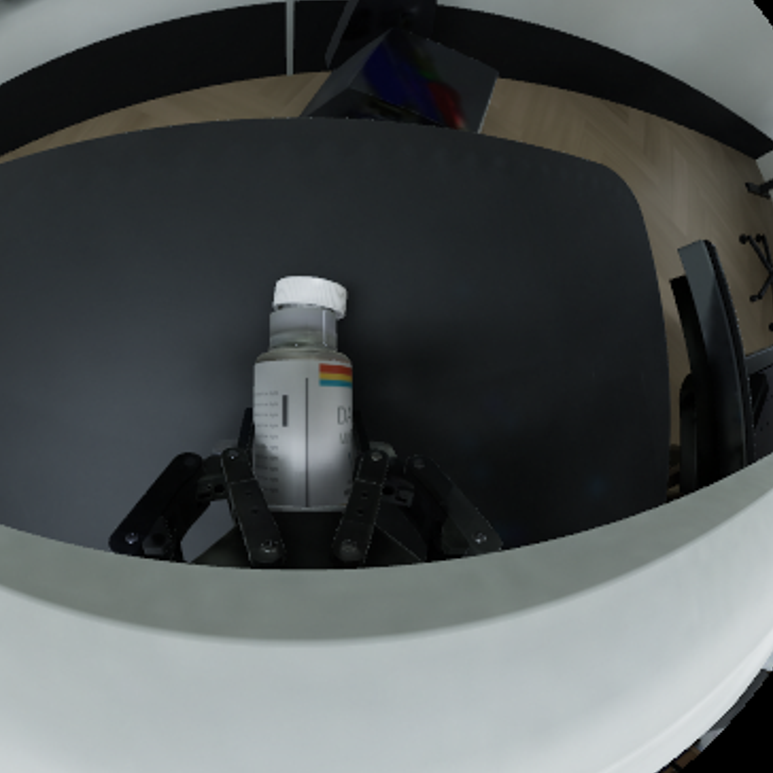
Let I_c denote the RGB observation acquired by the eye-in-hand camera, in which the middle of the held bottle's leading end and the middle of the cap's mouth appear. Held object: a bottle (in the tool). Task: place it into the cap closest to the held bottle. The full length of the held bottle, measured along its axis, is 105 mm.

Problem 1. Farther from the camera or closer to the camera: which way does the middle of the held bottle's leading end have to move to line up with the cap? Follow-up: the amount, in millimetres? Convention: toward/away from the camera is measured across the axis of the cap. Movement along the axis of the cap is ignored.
Can't tell exactly from this view: somewhere between 13.0 mm closer and 10.0 mm farther. A closer look or another angle would help.
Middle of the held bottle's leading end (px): (303, 316)
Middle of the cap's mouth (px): (308, 312)
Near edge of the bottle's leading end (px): (304, 307)
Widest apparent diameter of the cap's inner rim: 63 px
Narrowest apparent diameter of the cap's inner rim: 14 px
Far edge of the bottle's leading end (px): (302, 323)
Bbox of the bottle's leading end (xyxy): [270, 307, 335, 323]
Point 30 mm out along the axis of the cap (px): (301, 366)
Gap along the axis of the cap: 4.1 mm
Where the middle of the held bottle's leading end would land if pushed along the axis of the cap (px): (304, 308)
